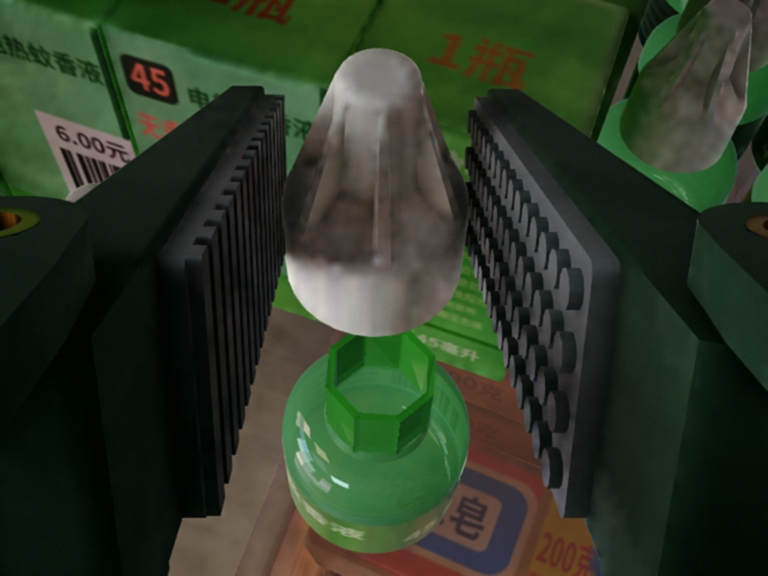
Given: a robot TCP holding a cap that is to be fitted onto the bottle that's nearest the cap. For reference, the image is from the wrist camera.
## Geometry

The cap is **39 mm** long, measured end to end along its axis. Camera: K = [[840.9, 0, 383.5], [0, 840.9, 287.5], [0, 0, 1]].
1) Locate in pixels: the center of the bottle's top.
(381, 370)
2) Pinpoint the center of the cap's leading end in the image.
(374, 260)
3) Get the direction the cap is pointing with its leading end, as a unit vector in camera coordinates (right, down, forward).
[-0.03, 0.52, 0.85]
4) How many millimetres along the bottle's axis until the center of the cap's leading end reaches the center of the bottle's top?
33.5 mm
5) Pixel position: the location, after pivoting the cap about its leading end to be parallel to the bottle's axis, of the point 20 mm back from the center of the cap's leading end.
(378, 176)
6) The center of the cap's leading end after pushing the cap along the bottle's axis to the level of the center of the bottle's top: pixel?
(368, 359)
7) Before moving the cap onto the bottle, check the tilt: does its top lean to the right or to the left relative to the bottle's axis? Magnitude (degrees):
0.7° left
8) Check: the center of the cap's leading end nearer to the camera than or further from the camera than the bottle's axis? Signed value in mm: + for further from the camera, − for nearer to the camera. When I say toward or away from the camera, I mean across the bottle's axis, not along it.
2.1
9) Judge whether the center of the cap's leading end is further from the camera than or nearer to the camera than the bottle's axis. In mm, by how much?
2.1 mm further
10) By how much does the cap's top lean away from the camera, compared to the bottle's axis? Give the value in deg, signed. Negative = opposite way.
-1.0
